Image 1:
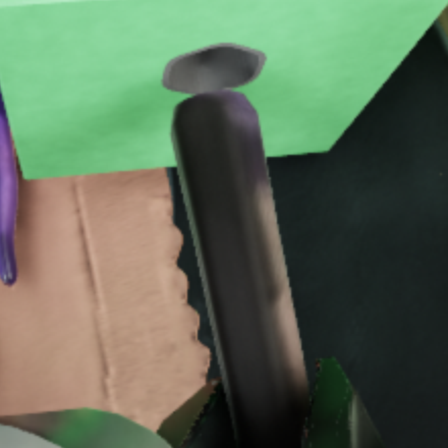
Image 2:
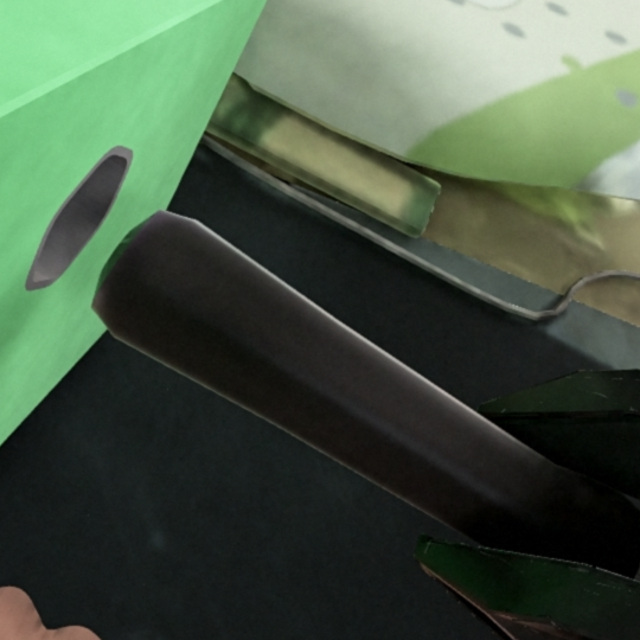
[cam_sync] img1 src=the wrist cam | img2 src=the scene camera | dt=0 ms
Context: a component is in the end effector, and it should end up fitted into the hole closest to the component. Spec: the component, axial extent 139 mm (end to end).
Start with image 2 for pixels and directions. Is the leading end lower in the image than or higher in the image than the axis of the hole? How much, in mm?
1.6 mm lower

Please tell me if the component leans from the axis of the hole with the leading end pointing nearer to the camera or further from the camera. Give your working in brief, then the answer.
If it were straight, the component would be seen about 79° from end-on
It's seen about 83° from end-on
Its tail end leans 83 - 79 = 4° further from the camera, so its leading end points nearer to the camera
=> nearer
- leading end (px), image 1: [208, 98]
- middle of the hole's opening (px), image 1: [213, 71]
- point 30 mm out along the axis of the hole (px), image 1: [237, 200]
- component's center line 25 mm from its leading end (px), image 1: [230, 211]
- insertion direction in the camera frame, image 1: [-0.17, -0.91, 0.37]
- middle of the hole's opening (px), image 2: [82, 218]
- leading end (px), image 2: [117, 252]
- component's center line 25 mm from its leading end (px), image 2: [275, 351]
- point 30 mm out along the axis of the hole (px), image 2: [275, 330]
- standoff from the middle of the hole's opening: 6.6 mm
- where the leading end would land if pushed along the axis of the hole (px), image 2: [73, 226]
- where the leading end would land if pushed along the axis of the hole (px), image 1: [203, 72]

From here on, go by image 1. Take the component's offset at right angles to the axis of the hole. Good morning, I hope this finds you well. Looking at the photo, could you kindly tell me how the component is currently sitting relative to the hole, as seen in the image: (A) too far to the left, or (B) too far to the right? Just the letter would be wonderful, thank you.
A

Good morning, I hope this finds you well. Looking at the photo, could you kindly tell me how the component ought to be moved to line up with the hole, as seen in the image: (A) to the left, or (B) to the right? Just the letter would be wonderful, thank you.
B

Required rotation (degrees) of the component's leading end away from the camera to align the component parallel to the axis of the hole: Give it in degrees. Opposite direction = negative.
4

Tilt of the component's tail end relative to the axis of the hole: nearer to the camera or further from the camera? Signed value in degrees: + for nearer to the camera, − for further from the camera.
-4

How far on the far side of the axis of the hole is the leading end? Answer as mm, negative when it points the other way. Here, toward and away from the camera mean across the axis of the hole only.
-0.3
